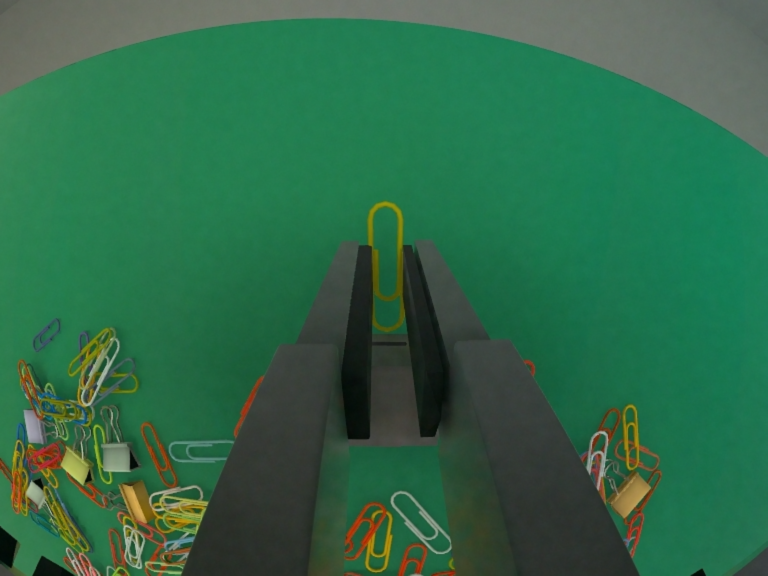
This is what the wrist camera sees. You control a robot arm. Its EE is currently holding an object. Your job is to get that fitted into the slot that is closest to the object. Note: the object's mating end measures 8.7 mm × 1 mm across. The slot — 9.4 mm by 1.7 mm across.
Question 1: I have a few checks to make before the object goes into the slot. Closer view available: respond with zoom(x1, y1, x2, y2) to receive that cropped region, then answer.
zoom(280, 170, 490, 380)
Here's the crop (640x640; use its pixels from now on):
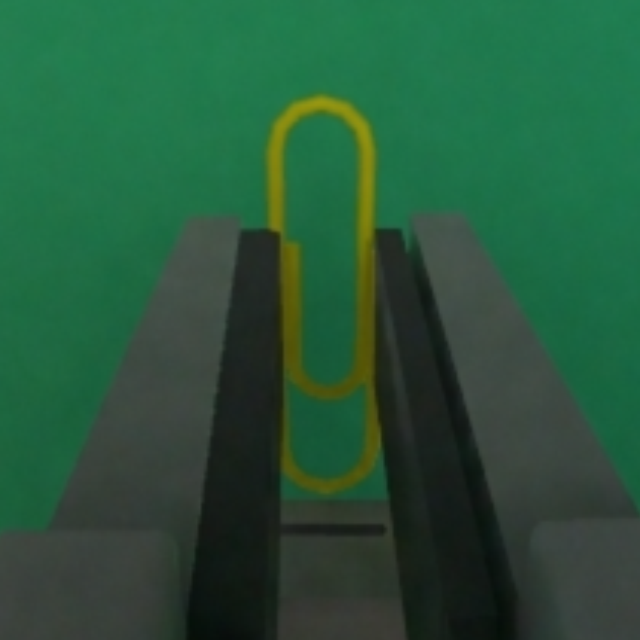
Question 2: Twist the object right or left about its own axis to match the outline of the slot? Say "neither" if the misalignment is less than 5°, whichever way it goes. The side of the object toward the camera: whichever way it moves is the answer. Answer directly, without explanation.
neither
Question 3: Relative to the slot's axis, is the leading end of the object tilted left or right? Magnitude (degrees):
1° right
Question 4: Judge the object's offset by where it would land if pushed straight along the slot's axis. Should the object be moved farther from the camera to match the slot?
No
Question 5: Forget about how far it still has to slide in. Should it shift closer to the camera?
Yes
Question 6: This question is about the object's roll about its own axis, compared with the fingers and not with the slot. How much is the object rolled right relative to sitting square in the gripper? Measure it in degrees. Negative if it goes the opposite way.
-2
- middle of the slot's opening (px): (329, 529)
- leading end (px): (326, 493)
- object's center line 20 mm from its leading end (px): (327, 263)
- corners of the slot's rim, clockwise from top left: (272, 523), (386, 523), (387, 535), (271, 534)
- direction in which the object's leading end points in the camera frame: [0.00, 0.91, 0.41]
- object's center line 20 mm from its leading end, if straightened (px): (330, 262)
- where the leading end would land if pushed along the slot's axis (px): (326, 511)
